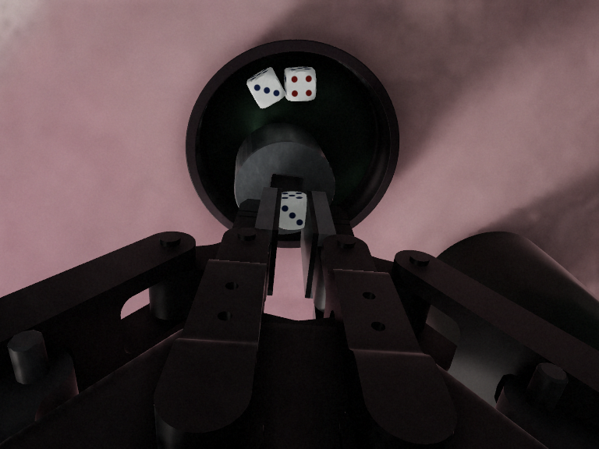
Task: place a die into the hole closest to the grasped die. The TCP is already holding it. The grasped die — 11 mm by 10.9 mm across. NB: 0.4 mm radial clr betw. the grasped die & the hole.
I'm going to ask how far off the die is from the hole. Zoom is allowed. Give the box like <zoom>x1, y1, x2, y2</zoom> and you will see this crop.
<zoom>240, 140, 350, 250</zoom>
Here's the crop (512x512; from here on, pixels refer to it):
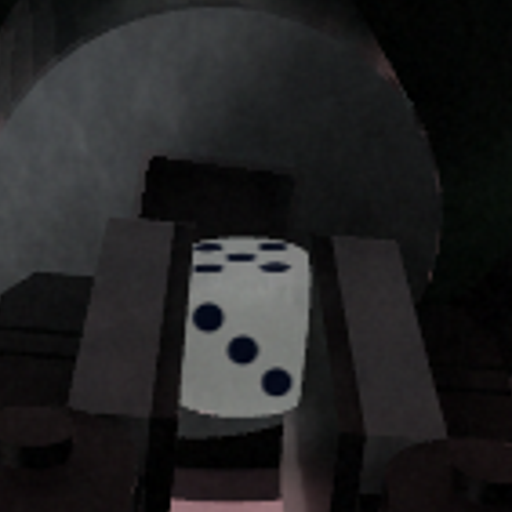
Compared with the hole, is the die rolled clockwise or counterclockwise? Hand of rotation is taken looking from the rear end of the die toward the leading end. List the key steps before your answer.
Across its leading end, its midline runs from [171, 303] to [309, 301]
Matched to the hole, that would run from [172, 291] to [308, 313]
So it's rolled about 11° counterclockwise
=> counterclockwise
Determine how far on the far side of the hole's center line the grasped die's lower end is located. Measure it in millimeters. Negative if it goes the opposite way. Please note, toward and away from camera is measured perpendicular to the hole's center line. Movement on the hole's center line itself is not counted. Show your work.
Leading end at [240, 302], hole at [210, 234]
Gap along the axis ≈ 2.4 mm
Pushed straight in, it lands at [237, 290]
Its miss has a component of 60.5 px away from the camera
Scale that way ≈ 11.44 px/mm
Offset = 60.5 / 11.44 = 5.3 mm
=> 5.3
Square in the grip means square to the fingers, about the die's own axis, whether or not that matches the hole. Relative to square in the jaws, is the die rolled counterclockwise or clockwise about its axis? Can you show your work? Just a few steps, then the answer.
Across its leading end, its midline runs from [171, 303] to [309, 301]
Square in the fingers, that would run from [171, 297] to [309, 308]
So it's rolled about 6° counterclockwise
=> counterclockwise
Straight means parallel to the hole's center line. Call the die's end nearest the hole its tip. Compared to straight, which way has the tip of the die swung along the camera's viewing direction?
Away from the camera
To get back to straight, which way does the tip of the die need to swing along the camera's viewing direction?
Toward the camera
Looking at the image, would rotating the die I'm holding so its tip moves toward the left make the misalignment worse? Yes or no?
No
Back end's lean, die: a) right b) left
b
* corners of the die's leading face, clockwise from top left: [169, 237], [309, 235], [309, 366], [173, 368]
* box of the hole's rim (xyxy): [126, 155, 296, 309]
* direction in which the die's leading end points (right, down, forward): [-0.03, -0.37, 0.93]
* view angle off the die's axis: 19°
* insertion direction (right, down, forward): [-0.12, -0.46, 0.88]
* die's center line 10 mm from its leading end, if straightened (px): [254, 358]
